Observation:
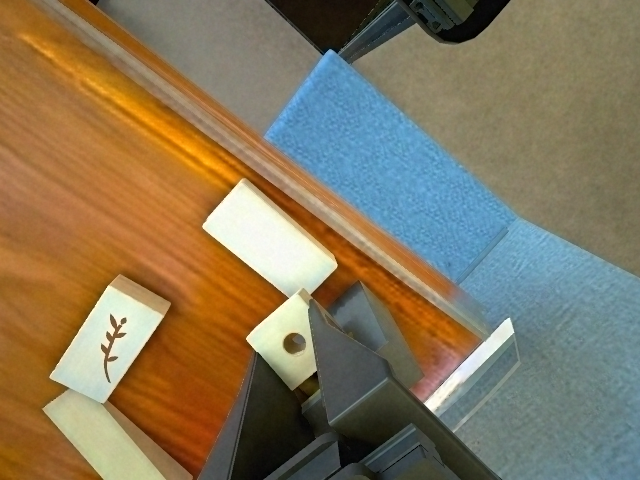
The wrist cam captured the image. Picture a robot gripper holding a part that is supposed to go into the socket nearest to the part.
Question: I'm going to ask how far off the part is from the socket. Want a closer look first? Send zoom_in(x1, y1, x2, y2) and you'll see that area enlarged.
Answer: zoom_in(240, 280, 390, 430)
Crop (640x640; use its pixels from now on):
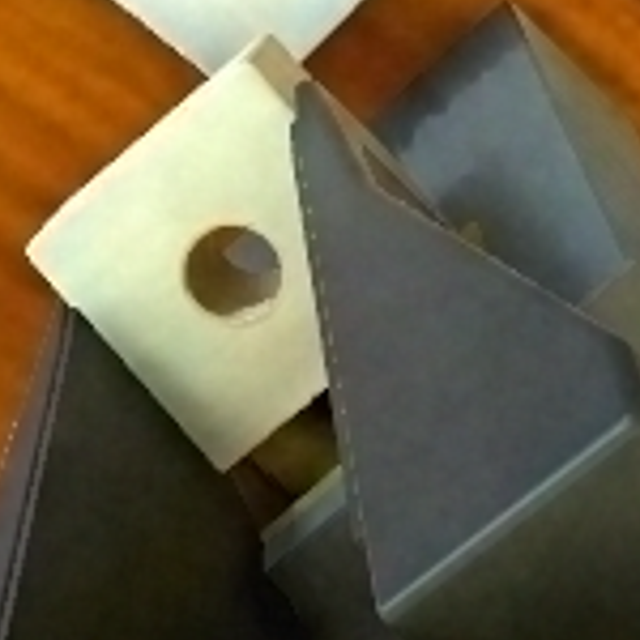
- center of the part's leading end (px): (340, 357)
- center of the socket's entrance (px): (348, 397)
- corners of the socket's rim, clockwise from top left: (229, 445), (452, 250), (480, 342), (236, 554)
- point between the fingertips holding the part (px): (233, 212)
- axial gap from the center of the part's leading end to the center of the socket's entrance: 3.5 mm
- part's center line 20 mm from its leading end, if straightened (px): (203, 238)
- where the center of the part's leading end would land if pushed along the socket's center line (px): (364, 377)
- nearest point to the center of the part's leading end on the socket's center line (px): (324, 377)
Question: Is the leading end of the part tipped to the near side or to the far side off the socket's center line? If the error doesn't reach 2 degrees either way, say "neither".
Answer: near side
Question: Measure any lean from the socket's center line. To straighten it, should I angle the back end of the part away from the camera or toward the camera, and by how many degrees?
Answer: Toward the camera, 16 degrees
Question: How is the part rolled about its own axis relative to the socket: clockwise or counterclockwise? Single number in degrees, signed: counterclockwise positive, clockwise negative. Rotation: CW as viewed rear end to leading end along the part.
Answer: -1
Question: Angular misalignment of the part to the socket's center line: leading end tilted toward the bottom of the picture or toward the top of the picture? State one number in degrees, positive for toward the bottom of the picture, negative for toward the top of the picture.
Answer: +8
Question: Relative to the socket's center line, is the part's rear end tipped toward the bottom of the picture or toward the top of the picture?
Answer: up
